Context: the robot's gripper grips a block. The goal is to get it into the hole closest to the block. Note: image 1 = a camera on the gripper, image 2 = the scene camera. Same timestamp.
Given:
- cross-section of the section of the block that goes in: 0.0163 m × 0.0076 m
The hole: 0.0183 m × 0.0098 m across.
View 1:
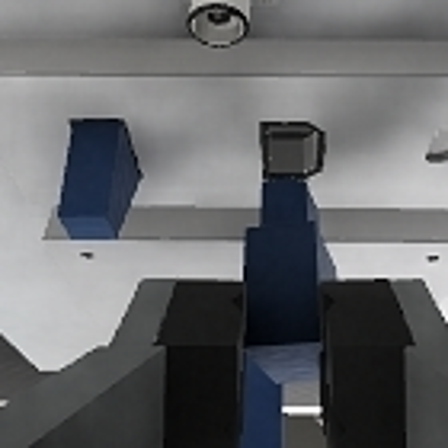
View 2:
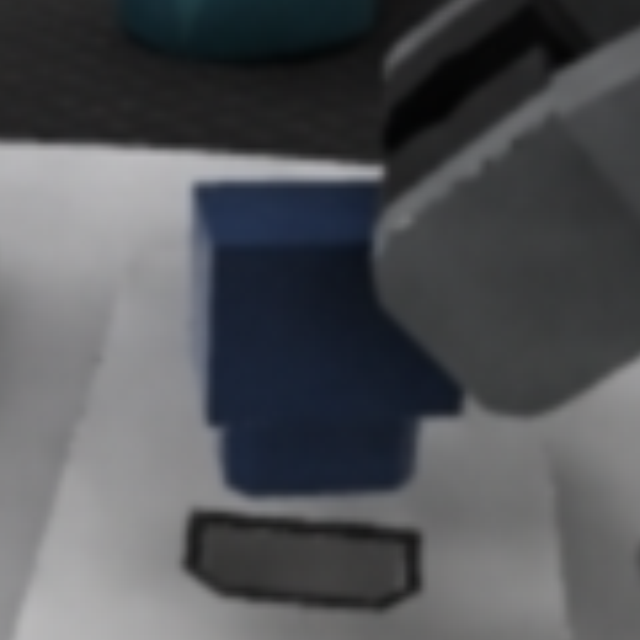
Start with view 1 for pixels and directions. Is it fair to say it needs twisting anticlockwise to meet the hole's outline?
No

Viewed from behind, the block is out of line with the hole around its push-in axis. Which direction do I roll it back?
Clockwise

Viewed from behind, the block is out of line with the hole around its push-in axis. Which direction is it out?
Counterclockwise

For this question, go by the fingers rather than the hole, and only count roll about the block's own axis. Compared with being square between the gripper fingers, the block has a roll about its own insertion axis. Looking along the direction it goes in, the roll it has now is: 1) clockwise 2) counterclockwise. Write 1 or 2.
2
